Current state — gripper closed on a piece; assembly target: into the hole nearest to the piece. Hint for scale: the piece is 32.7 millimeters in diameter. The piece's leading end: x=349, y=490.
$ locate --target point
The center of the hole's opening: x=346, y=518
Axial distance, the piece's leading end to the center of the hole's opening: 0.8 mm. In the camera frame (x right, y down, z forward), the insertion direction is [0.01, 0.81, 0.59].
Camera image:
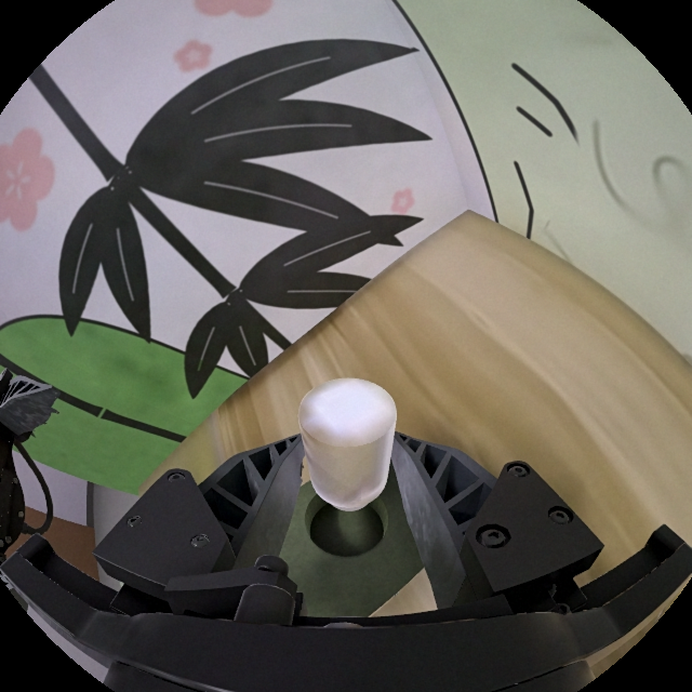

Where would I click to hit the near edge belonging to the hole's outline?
x=346, y=556

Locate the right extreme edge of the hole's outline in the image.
x=388, y=516

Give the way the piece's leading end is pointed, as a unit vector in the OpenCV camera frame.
[0.02, 0.85, 0.53]

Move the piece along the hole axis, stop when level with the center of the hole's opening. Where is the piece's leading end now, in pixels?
x=349, y=491

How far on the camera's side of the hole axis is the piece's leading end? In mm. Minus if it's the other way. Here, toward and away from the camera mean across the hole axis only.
-13.7

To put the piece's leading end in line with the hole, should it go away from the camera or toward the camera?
toward

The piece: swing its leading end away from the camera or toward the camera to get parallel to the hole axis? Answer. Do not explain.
away

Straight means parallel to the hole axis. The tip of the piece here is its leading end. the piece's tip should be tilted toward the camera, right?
no

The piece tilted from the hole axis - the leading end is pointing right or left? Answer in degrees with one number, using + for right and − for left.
+1
